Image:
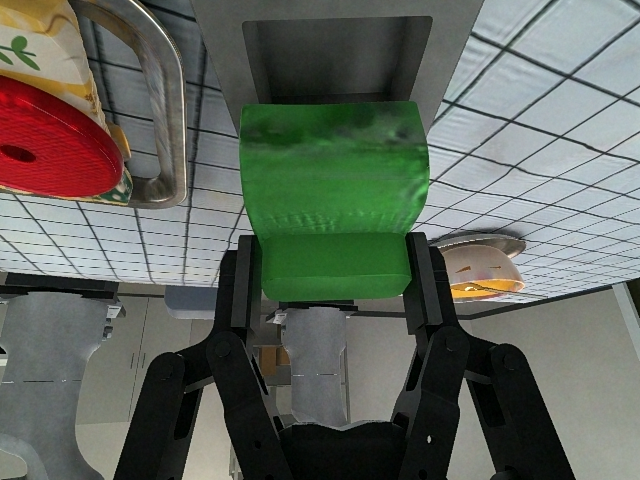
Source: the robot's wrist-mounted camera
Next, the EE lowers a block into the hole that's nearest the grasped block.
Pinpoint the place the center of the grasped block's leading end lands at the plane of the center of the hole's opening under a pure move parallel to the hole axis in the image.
(325, 116)
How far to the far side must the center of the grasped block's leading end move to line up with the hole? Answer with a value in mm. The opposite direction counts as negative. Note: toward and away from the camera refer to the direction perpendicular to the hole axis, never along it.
-13.3
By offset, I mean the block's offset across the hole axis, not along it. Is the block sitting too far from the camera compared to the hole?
Yes
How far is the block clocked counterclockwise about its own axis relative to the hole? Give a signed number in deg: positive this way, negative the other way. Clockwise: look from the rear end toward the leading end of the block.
-1.3
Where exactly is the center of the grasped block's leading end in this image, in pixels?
(327, 160)
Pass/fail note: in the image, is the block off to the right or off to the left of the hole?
Off to the left
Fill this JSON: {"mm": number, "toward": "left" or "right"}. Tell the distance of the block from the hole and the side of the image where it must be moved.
{"mm": 4.7, "toward": "right"}
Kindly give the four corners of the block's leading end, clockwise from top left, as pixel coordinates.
(239, 102), (417, 98), (386, 199), (264, 202)
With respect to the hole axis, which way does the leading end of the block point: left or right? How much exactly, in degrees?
left, 0.9°
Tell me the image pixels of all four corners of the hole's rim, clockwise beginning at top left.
(238, 21), (435, 15), (397, 140), (268, 144)
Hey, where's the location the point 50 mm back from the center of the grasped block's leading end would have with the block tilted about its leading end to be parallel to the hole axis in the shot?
(331, 267)
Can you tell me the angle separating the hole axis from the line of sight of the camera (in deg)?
44.5°
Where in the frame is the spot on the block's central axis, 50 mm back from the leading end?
(332, 263)
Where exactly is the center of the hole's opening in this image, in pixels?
(334, 93)
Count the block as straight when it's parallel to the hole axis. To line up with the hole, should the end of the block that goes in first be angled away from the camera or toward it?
toward
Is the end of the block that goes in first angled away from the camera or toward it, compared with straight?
away
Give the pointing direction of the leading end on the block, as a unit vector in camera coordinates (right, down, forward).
[-0.04, -0.88, 0.47]
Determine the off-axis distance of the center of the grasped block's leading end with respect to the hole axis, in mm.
14.1 mm
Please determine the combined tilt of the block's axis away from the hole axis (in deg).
5.7°
